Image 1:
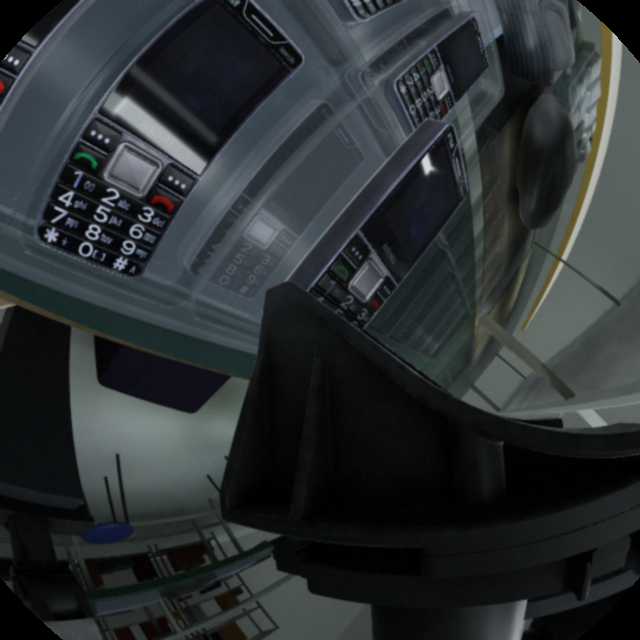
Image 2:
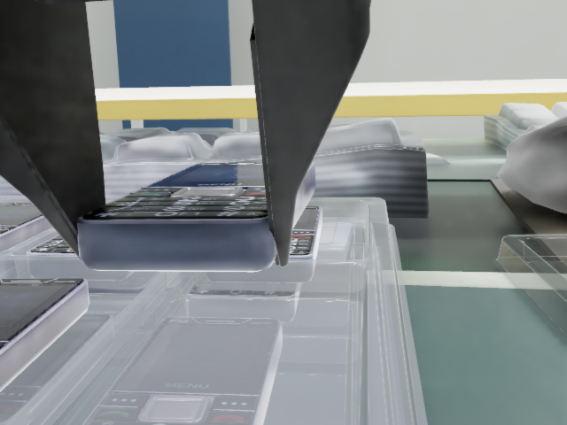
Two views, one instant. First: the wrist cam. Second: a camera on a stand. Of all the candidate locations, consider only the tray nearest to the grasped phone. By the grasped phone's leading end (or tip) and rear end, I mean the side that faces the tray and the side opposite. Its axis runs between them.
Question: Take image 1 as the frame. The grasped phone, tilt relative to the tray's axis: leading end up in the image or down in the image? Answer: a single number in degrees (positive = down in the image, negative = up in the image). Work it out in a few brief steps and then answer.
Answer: Leading end at (371, 233)
10 mm back along its center line: (387, 242)
If it were straight, that would be at (387, 243)
The difference has a component of 0.4 px up in the image
At about 2.26 px/mm, that's 0.4 / 2.26 = 0.2 mm
Its rear end leans asin(0.2 / 10) = 1° that way, so its leading end points down in the image
=> 1

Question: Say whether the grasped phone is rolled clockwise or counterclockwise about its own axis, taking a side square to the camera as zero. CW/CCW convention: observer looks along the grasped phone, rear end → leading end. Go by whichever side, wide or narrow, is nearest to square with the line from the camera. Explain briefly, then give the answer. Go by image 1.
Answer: Across its leading end, its midline runs from (292, 331) to (438, 153)
Square to the camera, that would run from (315, 336) to (426, 130)
So it's rolled about 18° clockwise
=> Clockwise

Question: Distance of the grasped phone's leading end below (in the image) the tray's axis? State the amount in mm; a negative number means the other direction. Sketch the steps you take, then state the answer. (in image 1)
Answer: Leading end at (371, 233), tray at (324, 233)
Gap along the axis ≈ 30.3 mm
Pushed straight in, it lands at (330, 211)
Its miss has a component of 22.1 px up in the image
Scale that way ≈ 1.86 px/mm
Offset = 22.1 / 1.86 = 11.9 mm
=> -11.9

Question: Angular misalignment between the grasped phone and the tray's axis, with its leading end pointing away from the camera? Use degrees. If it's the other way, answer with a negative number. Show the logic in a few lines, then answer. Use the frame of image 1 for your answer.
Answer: If it were straight, the grasped phone would be seen about 53° from end-on
It's seen about 53° from end-on
Its rear end leans 53 - 53 = 0°
=> 0

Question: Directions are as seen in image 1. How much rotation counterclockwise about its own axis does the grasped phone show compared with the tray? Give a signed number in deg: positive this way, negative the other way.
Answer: -1

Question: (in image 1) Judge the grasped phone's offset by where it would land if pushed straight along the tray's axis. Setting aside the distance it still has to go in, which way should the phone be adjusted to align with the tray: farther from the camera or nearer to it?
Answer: Farther

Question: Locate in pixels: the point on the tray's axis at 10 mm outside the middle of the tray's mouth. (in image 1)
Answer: (336, 240)

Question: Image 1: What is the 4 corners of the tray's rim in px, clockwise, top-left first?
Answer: (373, 90), (419, 189), (288, 348), (186, 312)

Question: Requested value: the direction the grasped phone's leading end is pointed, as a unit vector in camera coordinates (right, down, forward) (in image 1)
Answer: [-0.59, -0.56, 0.58]

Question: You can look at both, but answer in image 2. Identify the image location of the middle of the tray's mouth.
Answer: (243, 323)

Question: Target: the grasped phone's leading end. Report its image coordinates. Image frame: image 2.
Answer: (224, 225)

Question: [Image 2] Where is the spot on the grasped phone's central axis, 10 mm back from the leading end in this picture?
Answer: (223, 196)

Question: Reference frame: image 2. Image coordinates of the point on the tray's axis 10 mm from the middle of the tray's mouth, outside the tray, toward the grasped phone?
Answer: (242, 294)

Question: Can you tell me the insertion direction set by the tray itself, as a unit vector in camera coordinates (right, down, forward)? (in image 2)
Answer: [0.02, 0.98, 0.21]

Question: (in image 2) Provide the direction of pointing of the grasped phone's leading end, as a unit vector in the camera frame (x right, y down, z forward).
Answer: [0.03, 0.98, 0.19]

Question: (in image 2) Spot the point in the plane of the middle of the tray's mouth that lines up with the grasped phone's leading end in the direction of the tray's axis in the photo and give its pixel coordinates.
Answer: (228, 311)
